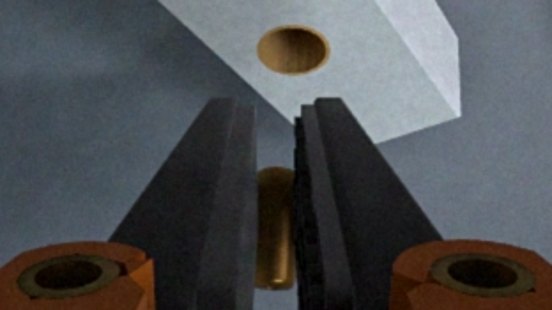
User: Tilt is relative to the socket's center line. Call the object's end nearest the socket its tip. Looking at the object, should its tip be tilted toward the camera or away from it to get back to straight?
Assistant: away

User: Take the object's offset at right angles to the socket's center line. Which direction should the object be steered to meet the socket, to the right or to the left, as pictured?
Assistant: It should be steered to the right.

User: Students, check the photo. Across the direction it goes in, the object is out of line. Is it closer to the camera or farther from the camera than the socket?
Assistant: Farther
